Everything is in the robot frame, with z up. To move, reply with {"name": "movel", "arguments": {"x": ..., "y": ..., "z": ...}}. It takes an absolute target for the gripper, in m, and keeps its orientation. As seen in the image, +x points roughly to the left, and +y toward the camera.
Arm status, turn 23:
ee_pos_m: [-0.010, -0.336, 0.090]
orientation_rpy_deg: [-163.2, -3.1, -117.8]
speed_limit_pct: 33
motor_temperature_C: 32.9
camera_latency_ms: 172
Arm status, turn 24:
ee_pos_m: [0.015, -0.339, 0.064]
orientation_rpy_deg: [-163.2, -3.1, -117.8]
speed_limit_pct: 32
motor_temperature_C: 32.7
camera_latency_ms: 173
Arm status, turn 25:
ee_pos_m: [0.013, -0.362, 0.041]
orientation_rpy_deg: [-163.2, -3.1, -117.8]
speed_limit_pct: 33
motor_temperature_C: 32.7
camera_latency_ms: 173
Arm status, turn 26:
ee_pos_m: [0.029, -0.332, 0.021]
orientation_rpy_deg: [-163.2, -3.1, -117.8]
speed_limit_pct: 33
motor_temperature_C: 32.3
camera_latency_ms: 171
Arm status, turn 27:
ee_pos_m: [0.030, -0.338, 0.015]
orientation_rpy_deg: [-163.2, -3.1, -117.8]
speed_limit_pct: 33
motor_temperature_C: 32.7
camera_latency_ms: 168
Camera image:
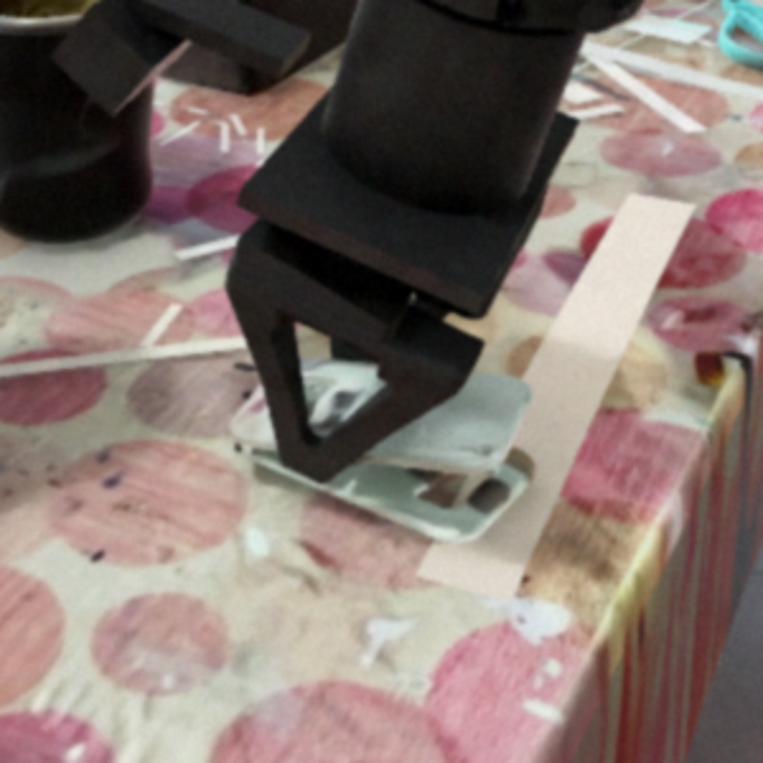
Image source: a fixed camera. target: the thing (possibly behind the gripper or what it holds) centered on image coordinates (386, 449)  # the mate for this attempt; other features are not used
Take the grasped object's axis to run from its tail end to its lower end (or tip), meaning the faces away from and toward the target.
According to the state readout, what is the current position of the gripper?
[0.030, -0.338, 0.015]
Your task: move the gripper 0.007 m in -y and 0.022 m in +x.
{"name": "movel", "arguments": {"x": 0.052, "y": -0.345, "z": 0.015}}
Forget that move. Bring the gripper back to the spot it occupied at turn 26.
{"name": "movel", "arguments": {"x": 0.029, "y": -0.332, "z": 0.021}}
